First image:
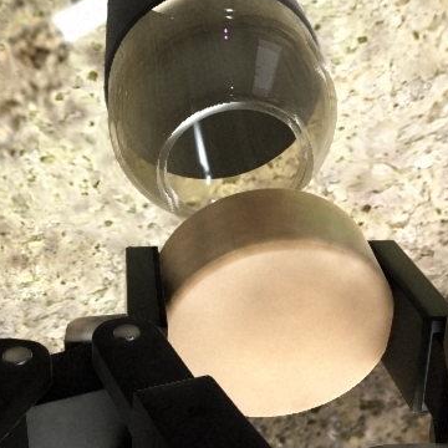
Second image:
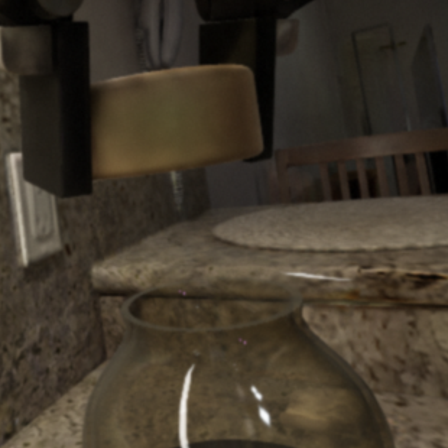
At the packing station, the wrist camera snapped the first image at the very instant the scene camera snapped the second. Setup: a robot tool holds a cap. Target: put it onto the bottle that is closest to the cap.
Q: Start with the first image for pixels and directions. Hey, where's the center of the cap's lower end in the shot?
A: [259, 275]

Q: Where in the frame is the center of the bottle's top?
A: [235, 172]

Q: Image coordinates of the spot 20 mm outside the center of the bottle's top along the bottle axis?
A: [246, 217]

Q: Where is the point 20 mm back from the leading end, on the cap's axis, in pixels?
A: [276, 335]

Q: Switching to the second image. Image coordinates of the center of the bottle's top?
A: [207, 299]

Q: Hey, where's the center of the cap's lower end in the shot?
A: [158, 167]

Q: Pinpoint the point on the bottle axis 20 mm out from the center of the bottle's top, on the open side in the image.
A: [194, 214]

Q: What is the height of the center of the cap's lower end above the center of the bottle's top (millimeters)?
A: 31.8 mm

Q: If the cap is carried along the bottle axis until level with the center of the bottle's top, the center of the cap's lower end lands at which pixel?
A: [177, 295]

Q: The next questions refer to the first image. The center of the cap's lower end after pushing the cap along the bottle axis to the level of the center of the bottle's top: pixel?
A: [241, 199]

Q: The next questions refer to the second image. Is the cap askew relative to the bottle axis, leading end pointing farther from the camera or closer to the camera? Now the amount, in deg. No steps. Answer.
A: Farther, 1°

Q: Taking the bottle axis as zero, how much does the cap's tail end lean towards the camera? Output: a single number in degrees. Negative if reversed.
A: 1

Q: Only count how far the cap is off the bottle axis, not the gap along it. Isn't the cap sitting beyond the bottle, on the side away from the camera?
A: Yes

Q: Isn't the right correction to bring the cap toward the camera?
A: Yes

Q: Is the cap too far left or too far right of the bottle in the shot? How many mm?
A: Left, 6.8 mm

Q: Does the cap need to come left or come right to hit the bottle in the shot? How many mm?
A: Right, 6.8 mm
